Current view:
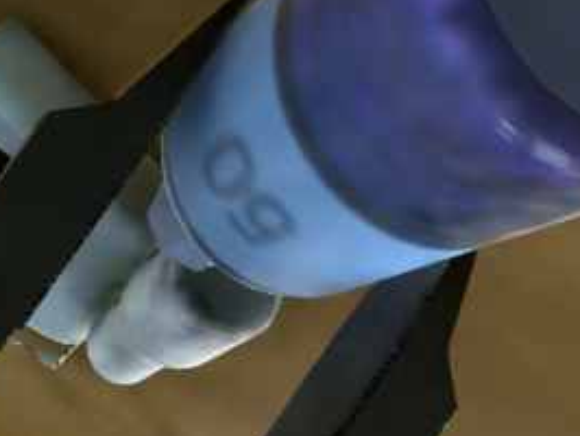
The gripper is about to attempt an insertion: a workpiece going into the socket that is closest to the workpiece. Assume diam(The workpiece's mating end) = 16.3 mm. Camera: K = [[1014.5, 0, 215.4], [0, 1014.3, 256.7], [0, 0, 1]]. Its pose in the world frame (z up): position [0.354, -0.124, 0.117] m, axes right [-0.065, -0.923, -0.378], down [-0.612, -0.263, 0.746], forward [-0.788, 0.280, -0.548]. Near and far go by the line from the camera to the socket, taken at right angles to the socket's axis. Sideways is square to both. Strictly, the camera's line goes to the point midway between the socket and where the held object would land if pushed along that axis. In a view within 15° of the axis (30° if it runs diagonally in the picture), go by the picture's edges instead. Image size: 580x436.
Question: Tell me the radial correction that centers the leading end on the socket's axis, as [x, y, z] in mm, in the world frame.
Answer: [-6.8, -9.5, 1.7]

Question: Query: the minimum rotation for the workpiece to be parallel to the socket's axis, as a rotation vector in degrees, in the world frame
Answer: [6, 9, -1]

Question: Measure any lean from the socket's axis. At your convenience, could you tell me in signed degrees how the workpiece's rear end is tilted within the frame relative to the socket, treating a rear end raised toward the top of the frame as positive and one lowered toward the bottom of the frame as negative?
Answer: -4°

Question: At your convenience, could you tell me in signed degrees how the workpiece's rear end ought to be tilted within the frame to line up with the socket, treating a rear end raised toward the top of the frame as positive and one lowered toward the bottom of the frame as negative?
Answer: +4°

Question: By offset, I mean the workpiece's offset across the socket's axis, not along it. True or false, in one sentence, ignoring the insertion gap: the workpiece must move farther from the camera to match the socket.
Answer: True, it must move farther from the camera.

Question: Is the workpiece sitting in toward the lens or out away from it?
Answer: in

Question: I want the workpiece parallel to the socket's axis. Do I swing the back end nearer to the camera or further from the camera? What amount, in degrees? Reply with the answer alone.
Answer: Further, 10°

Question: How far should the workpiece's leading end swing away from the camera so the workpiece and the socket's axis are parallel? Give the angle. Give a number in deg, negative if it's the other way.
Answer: -10

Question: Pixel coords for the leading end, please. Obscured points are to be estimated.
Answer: (195, 220)

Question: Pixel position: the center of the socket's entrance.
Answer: (231, 276)

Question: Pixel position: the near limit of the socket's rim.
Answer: (195, 303)

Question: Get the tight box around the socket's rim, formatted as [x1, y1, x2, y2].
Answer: [183, 226, 277, 327]

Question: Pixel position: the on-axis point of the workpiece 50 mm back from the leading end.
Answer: (342, 131)

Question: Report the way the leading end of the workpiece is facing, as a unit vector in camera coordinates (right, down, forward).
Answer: [-0.39, 0.19, 0.90]

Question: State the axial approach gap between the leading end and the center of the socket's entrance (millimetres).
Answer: 4.9 mm

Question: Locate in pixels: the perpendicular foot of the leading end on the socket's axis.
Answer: (245, 267)

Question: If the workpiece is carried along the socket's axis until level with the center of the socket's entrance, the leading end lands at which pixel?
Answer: (182, 231)

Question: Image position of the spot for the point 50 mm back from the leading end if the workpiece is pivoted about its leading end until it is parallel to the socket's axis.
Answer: (373, 81)

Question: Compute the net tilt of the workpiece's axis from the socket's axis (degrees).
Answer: 11°
